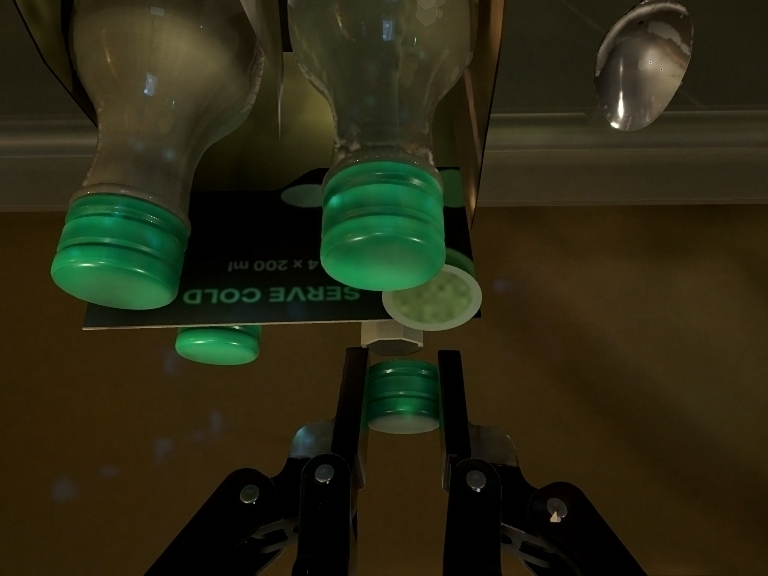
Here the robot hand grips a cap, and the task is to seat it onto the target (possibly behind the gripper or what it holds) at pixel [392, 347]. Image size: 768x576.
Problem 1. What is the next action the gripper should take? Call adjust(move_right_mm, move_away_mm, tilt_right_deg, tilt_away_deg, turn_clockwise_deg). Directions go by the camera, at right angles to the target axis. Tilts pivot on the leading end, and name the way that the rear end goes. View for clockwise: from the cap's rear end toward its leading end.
adjust(-3.5, -12.1, 2, 7, 0)
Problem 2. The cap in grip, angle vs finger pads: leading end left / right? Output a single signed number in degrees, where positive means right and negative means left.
-1
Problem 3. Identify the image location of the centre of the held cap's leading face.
[403, 373]
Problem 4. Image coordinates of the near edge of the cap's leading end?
[403, 358]
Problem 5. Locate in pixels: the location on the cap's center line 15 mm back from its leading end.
[402, 417]
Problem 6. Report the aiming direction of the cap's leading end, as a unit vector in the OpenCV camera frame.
[0.03, -0.85, 0.52]
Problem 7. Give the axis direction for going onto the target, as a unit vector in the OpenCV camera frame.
[0.00, -0.91, 0.41]
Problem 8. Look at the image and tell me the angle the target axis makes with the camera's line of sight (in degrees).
73°
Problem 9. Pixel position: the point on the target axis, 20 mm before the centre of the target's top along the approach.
[392, 412]
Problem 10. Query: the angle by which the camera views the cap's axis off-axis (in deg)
69°
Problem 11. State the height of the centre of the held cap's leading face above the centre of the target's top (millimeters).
5.1 mm
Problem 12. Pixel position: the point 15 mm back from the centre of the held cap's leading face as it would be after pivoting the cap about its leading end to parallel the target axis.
[404, 419]
